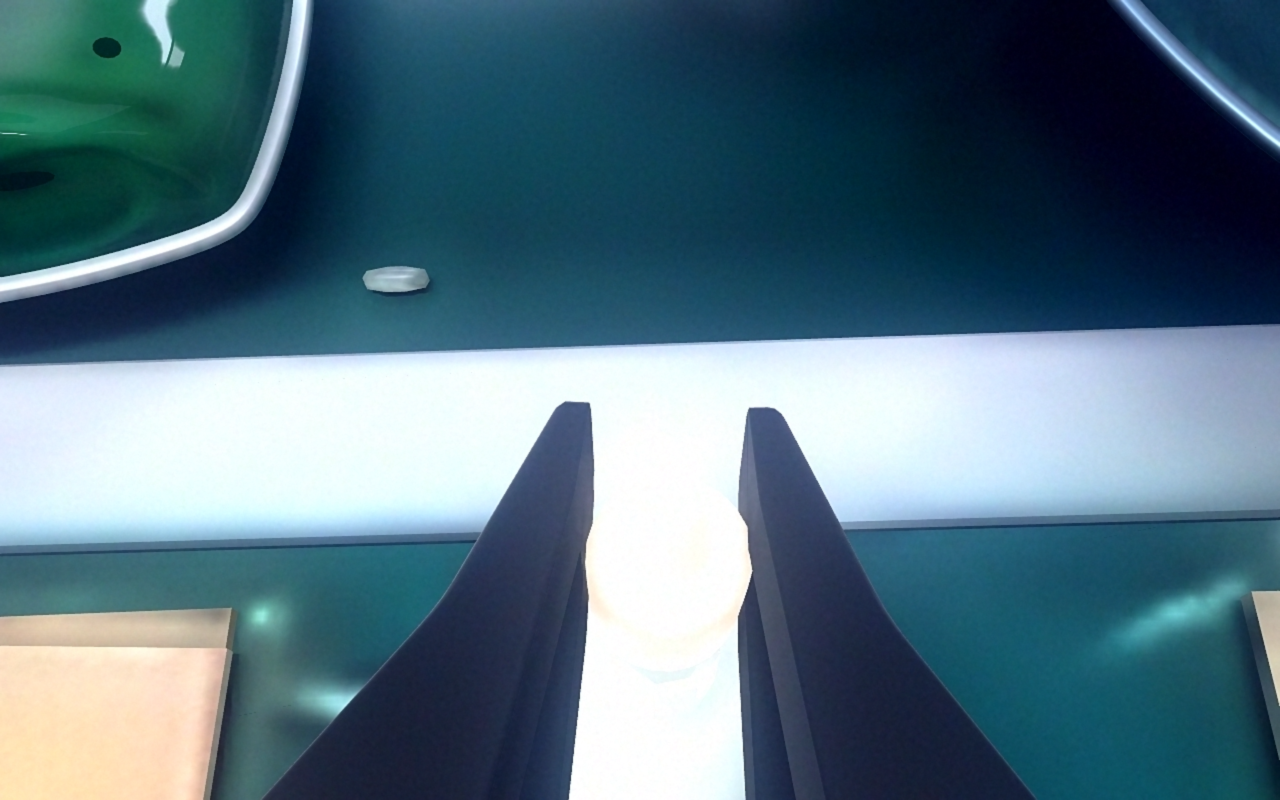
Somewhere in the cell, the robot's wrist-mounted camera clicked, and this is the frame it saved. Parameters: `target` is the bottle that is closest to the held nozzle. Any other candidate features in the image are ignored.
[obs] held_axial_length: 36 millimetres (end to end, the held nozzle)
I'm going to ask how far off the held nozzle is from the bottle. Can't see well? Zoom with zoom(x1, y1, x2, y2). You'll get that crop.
zoom(420, 390, 830, 800)
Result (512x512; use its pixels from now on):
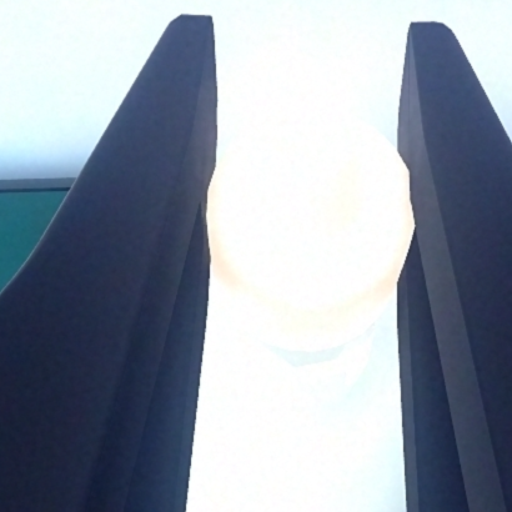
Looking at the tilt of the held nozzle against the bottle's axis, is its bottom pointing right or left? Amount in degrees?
0 degrees
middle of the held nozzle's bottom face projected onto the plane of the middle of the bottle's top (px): (305, 274)
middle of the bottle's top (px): (305, 313)
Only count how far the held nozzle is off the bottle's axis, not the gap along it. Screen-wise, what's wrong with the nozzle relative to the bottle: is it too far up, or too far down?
It's too far up on the screen.
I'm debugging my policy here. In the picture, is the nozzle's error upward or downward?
Upward
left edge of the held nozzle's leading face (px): (210, 255)
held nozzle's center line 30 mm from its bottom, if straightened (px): (304, 140)
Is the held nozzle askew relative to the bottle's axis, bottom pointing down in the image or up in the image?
up
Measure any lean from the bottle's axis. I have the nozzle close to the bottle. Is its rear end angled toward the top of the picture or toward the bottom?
Bottom
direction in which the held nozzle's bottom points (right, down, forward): [0.02, 0.40, 0.92]
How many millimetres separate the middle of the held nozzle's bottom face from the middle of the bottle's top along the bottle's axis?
Hard to tell when looking along the axis: roughly 5 to 19 mm. A side view would settle it.
